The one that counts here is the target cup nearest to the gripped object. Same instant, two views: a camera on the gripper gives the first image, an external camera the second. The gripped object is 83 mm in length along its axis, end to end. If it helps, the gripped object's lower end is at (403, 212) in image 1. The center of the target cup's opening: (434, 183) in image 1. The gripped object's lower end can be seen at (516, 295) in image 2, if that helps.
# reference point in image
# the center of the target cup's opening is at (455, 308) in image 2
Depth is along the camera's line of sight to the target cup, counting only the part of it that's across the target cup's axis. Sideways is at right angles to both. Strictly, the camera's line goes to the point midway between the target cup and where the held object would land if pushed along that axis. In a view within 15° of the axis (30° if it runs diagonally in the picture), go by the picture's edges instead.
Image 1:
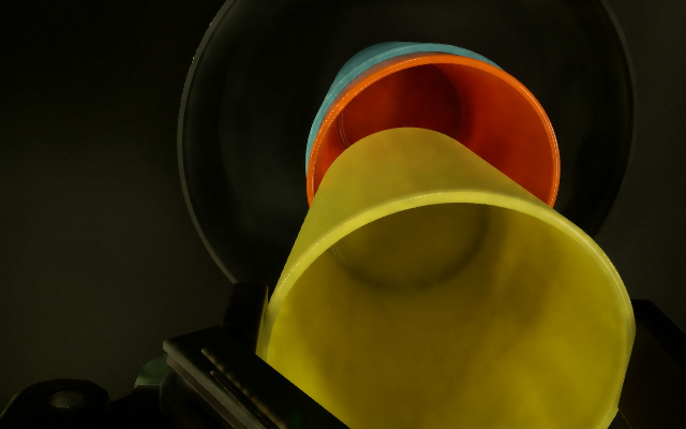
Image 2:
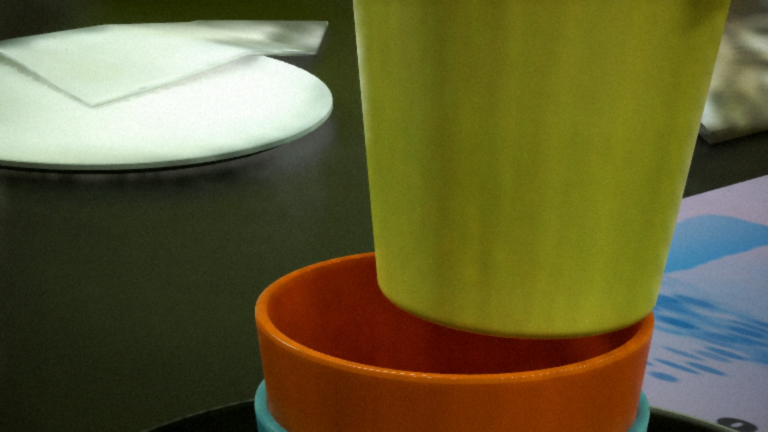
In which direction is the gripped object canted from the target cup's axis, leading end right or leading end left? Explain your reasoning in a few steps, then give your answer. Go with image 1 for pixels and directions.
Leading end at (403, 212)
50 mm back along its center line: (425, 290)
If it were straight, that would be at (433, 286)
The difference has a component of 8.9 px left
At about 4.09 px/mm, that's 8.9 / 4.09 = 2.2 mm
Its rear end leans asin(2.2 / 50) = 3° that way, so its leading end points right
Final answer: Right
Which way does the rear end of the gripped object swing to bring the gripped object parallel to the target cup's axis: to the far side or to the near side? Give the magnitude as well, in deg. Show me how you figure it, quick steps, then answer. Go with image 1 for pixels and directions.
If it were straight, the gripped object would be seen about 23° from end-on
It's seen about 24° from end-on
Its rear end leans 24 - 23 = 1° to the far side, so its leading end points to the near side
Final answer: 1° to the near side
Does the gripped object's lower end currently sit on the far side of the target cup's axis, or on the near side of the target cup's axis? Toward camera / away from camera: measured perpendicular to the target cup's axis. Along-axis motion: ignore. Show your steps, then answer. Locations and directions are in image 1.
Image 1: leading end at (403, 212), target cup at (434, 183)
Image 2: leading end at (516, 295), target cup at (455, 308)
Let g be the gap along the axis, d the offset away from image 1's camera, and s the offset to the right in image 1
s ≈ -12.2 mm
In image 1 it looks 3.1 mm out along the axis: 0.37 g + 0.92 d + 0.07 s = 3.1
In image 2 it looks 2.8 mm out along the axis: 0.94 g + 0.33 d - 0.01 s = 2.8
Solving: g = 1.6 mm, d = 3.7 mm
Final answer: Far side
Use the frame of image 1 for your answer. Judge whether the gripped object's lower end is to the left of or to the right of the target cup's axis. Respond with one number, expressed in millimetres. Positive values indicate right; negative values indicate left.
-12.2
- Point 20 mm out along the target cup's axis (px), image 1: (447, 207)
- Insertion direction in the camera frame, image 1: [-0.07, -0.37, 0.93]
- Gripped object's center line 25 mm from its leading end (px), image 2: (525, 173)
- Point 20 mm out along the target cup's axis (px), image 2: (457, 210)
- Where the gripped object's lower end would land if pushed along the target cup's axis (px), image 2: (516, 302)
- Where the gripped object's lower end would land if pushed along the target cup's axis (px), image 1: (403, 210)
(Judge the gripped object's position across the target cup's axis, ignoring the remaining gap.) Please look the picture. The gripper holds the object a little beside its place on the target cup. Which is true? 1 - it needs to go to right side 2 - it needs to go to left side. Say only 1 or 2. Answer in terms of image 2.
2
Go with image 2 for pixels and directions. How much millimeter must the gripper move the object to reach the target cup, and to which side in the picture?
12.0 mm to the left
